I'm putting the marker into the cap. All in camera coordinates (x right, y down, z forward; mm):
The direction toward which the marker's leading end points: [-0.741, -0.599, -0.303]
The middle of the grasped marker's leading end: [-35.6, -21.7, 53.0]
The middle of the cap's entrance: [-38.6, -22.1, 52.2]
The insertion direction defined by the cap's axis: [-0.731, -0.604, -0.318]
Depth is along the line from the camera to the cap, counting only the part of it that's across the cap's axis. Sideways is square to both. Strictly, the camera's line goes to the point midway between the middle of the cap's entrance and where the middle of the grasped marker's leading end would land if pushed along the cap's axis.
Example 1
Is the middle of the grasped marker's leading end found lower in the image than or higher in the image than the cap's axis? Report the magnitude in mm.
higher, 2 mm
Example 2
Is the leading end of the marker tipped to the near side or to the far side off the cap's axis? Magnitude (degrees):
far side, 1°
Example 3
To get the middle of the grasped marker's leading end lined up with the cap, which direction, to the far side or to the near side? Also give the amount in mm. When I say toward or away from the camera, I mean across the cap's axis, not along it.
0 mm
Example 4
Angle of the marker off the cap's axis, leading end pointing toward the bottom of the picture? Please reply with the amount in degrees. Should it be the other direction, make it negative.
0
